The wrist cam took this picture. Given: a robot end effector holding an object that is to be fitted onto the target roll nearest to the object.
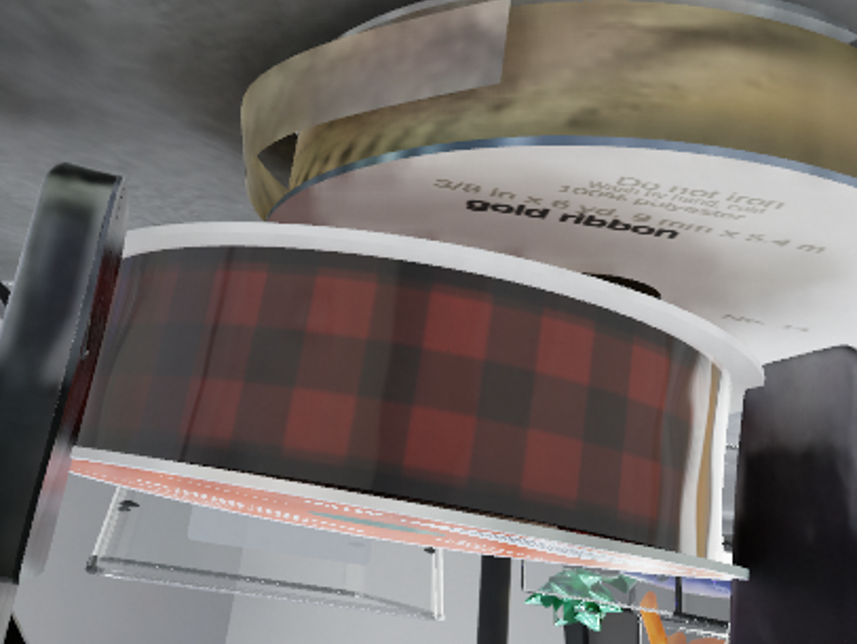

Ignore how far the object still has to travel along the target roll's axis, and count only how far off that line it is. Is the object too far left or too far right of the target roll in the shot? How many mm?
Left, 11.7 mm
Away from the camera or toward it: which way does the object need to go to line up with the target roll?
toward
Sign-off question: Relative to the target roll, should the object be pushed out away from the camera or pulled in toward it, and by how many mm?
In toward the camera, 3.8 mm
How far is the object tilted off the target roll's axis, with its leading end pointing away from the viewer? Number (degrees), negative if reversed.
0
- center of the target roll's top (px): (496, 281)
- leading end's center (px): (408, 348)
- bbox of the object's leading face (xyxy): [66, 221, 762, 421]
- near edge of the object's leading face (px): (403, 234)
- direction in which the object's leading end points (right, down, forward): [0.16, -0.94, 0.30]
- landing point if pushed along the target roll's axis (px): (418, 279)
